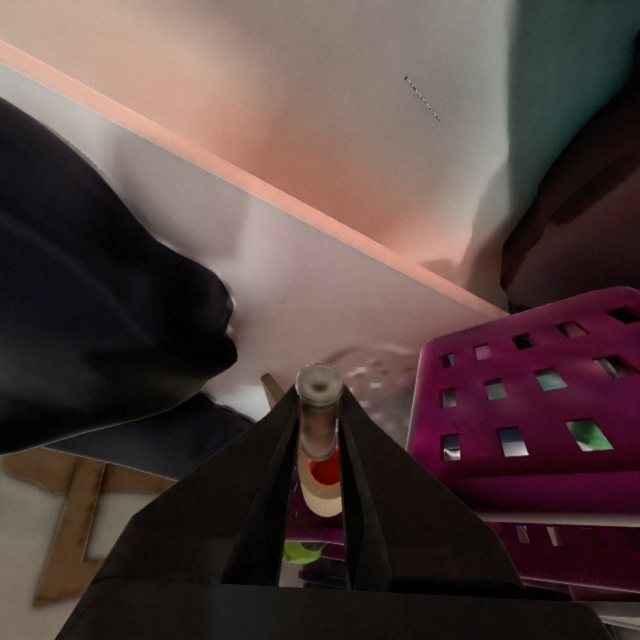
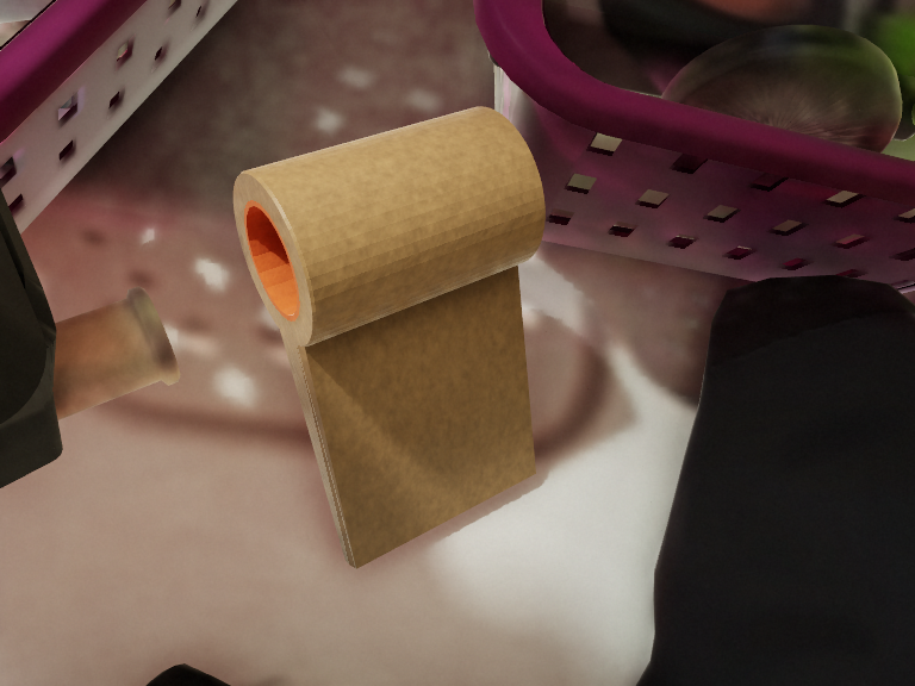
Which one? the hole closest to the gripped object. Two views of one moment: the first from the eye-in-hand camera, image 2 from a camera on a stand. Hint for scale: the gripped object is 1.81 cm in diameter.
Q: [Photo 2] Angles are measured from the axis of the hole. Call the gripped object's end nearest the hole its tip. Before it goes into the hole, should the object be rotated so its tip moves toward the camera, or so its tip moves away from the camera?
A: It should be rotated so its tip moves away from the camera.
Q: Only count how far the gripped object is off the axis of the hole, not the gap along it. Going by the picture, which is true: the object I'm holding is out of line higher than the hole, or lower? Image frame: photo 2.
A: lower
